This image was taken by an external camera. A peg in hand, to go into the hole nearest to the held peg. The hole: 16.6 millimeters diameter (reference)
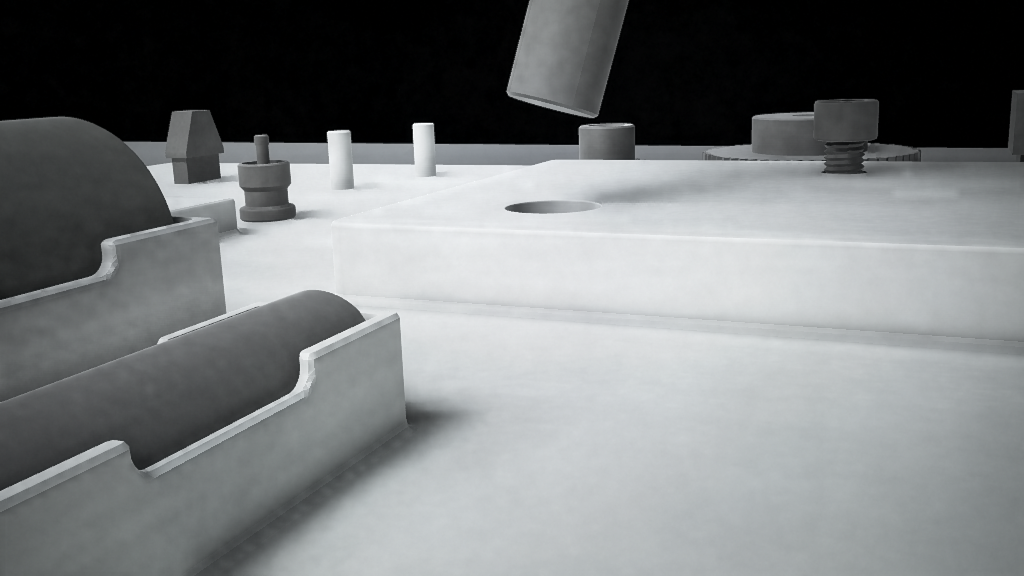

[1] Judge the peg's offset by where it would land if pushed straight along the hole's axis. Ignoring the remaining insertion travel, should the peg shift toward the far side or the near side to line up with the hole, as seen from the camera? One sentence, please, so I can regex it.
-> It should shift toward the far side.

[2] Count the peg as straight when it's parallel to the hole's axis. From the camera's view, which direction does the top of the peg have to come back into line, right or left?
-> Left

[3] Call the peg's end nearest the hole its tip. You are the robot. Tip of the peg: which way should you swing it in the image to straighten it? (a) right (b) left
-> a

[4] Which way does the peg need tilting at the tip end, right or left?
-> Right

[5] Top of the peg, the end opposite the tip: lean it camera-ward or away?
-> Camera-ward

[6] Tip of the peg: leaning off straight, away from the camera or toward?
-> Toward

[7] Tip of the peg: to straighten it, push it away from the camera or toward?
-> Away
